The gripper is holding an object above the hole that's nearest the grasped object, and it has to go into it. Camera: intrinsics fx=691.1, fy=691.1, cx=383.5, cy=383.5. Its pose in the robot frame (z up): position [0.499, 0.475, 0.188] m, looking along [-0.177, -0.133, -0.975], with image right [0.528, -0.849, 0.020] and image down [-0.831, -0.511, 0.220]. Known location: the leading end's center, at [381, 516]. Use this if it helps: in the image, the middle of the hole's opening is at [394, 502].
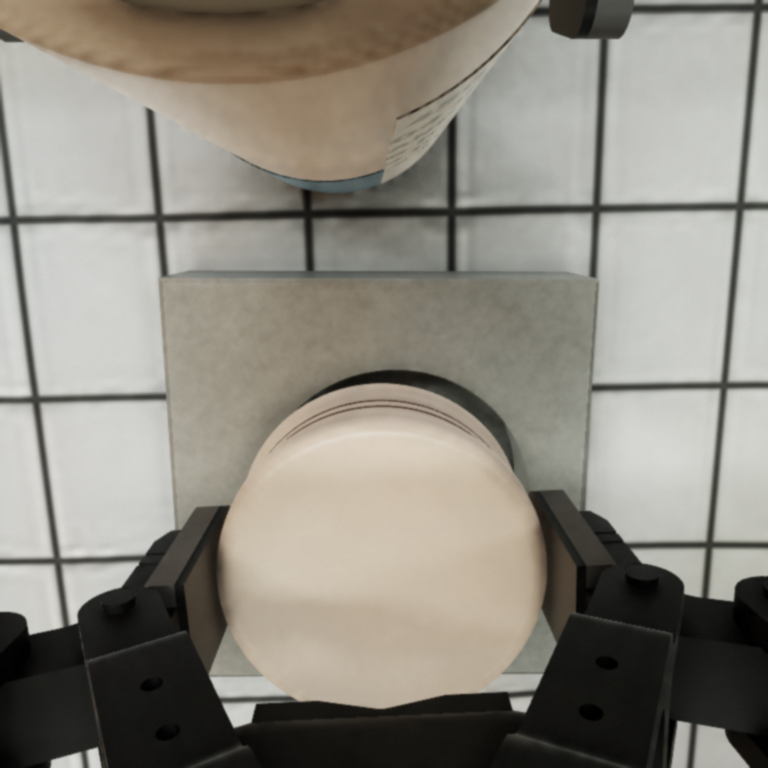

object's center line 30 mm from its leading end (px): [382, 581]
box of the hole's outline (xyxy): [258, 369, 528, 624]
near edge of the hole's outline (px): [386, 370]
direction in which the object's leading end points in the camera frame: [-0.01, -0.23, 0.97]
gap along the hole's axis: 7 mm
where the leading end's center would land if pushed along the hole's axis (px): [380, 504]
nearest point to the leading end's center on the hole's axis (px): [395, 514]
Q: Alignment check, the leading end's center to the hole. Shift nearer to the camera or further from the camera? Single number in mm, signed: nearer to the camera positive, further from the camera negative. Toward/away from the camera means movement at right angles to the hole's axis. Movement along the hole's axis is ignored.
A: 0
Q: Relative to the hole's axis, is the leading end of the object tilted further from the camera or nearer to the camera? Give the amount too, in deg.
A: nearer, 1°
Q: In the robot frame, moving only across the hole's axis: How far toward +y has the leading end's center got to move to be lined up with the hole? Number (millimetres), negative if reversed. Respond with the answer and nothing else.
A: -3
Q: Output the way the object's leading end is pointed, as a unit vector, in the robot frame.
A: [0.01, 0.00, -1.00]
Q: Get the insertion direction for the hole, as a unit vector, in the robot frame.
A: [0.00, 0.00, -1.00]
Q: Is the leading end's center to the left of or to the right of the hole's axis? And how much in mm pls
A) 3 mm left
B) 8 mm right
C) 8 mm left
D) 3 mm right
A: A
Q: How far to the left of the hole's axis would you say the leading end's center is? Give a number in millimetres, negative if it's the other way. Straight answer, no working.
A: 3
